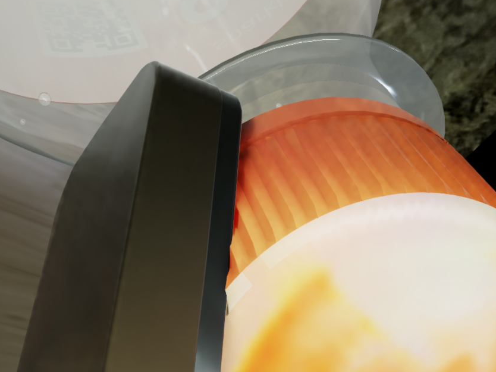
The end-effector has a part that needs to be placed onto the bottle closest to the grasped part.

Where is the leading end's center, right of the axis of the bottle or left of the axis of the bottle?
Left

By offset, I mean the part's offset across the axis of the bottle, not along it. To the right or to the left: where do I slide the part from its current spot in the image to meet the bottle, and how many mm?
To the right, 0.8 mm

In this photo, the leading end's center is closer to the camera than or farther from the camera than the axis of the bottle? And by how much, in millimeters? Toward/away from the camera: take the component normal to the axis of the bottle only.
Closer, 0.6 mm

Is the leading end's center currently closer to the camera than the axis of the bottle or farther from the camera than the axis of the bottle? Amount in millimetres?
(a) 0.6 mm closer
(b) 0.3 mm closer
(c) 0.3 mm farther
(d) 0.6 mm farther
a

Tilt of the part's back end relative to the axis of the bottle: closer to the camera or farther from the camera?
Closer

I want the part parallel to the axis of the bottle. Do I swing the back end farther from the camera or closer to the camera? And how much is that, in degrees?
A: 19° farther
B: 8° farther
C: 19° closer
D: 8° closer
A

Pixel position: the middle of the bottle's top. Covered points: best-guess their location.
(292, 190)

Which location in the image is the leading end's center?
(319, 258)

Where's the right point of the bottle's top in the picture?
(445, 104)

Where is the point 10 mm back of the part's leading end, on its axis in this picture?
(357, 327)

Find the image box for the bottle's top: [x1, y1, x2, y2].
[114, 43, 446, 312]

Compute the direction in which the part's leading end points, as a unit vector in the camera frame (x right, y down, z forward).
[-0.32, -0.35, 0.88]

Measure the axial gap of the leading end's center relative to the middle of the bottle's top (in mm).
8.5 mm

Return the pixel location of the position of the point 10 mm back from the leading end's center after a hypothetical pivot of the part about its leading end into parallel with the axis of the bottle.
(370, 351)

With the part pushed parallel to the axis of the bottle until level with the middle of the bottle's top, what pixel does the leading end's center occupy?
(282, 190)

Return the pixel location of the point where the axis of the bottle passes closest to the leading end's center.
(329, 257)
